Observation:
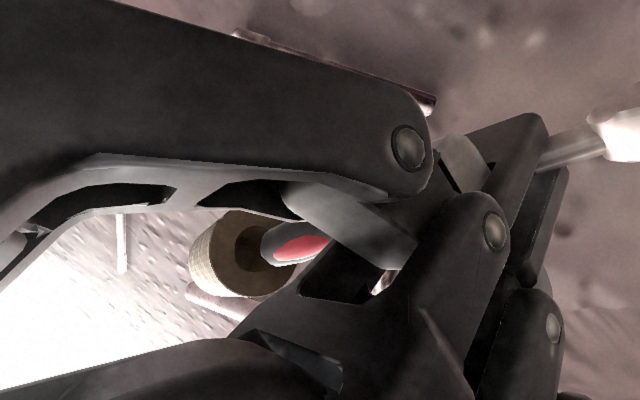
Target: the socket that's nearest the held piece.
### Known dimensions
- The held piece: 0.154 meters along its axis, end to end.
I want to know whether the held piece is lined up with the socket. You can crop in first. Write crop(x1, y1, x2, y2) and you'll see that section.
crop(210, 190, 330, 310)
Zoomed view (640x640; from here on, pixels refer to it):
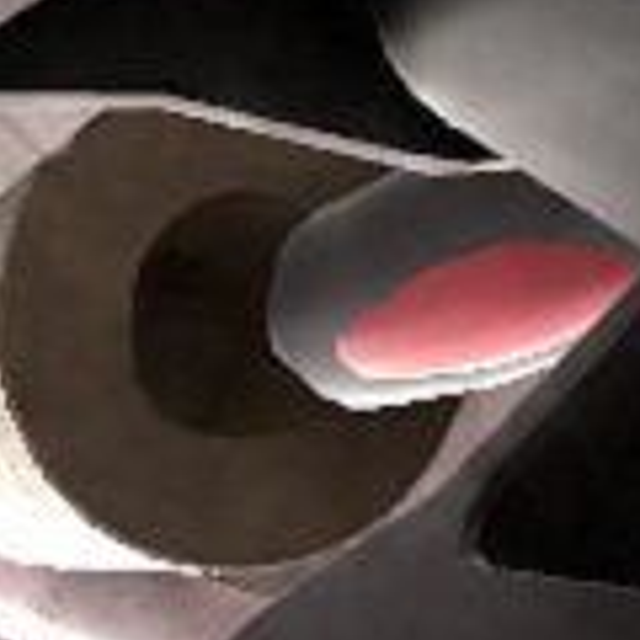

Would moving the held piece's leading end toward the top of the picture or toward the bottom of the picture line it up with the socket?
up

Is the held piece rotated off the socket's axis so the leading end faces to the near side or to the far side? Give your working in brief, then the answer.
Leading end at [312, 321]
30 mm back along its center line: [534, 244]
If it were straight, that would be at [465, 274]
The difference has a component of 79.2 px to the far side
At about 11.92 px/mm, that's 79.2 / 11.92 = 6.6 mm
Its rear end leans asin(6.6 / 30) = 13° that way, so its leading end points to the near side
=> near side

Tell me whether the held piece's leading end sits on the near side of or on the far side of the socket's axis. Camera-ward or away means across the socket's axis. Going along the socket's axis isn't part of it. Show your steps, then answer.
Leading end at [312, 321], socket at [254, 312]
Gap along the axis ≈ 4.6 mm
Pushed straight in, it lands at [293, 326]
Its miss has a component of 34.1 px to the far side
Scale that way ≈ 10.73 px/mm
Offset = 34.1 / 10.73 = 3.2 mm
=> far side

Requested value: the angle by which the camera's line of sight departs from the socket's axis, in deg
20 degrees

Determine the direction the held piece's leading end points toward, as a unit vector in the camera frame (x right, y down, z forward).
[-0.67, 0.30, 0.68]

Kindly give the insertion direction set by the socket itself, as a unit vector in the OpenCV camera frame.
[-0.51, 0.25, 0.83]

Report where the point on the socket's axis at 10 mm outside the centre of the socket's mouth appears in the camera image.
[294, 298]

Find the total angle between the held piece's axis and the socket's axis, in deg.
13 degrees
